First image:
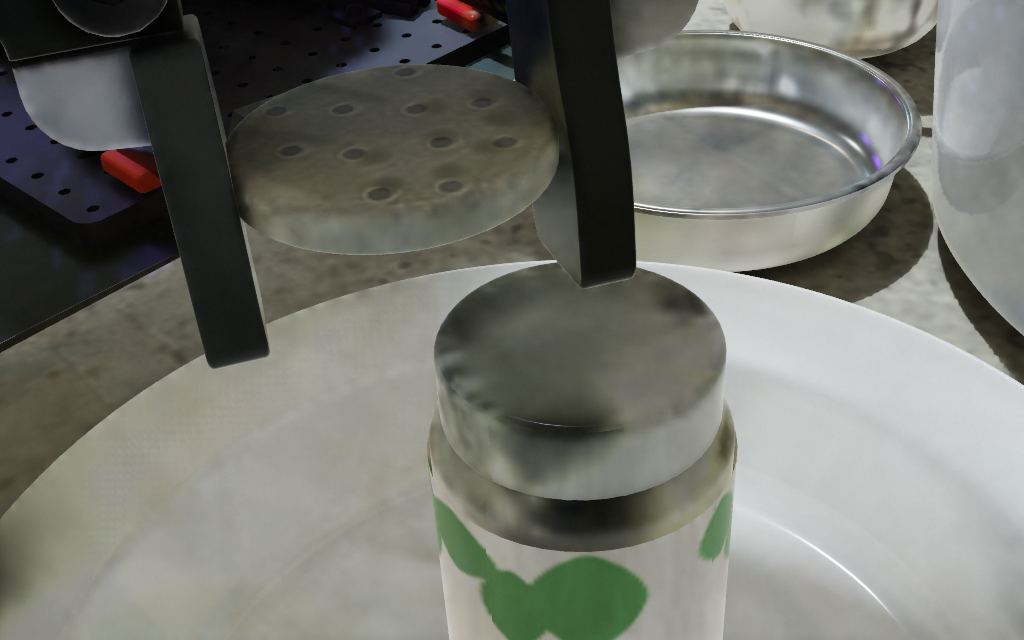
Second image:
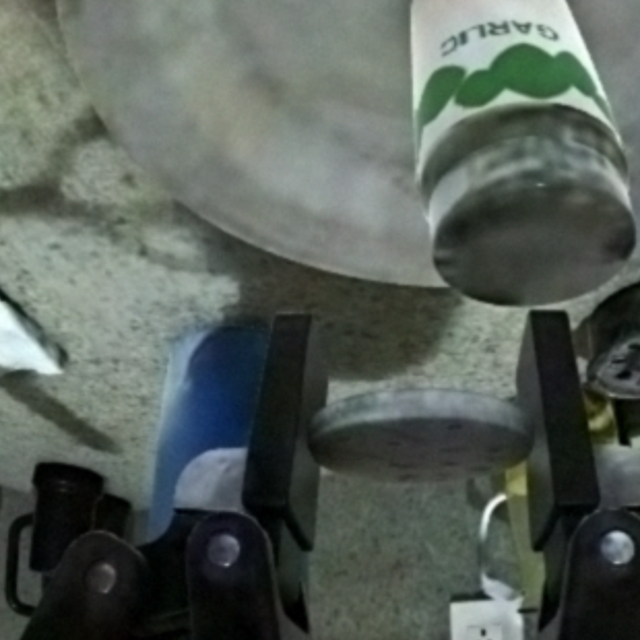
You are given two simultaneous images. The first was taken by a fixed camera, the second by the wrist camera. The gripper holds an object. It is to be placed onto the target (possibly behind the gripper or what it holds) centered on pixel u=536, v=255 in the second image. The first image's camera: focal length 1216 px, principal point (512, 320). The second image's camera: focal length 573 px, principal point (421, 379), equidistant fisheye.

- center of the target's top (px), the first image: (578, 336)
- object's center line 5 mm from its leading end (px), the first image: (388, 131)
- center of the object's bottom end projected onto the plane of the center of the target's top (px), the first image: (420, 388)
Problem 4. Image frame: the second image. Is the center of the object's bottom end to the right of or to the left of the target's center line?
left
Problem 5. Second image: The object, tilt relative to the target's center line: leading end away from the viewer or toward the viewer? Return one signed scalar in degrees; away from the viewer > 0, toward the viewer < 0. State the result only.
0
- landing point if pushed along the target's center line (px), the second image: (416, 270)
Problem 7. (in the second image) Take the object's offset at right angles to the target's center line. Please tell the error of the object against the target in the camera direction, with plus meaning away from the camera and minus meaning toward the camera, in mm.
+1.3 mm
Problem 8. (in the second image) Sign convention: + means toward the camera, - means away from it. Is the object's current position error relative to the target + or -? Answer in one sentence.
The error is -.
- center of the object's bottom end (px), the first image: (394, 169)
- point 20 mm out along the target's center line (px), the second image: (550, 346)
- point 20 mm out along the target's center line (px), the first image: (575, 213)
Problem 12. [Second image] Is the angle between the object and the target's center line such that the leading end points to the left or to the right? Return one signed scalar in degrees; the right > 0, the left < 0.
1
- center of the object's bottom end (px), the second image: (420, 429)
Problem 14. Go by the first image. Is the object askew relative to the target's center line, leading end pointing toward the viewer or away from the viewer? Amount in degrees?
0°
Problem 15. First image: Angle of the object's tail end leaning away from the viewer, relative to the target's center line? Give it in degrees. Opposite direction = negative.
0
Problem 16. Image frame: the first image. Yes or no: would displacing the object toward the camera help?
No
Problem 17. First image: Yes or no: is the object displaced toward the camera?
Yes
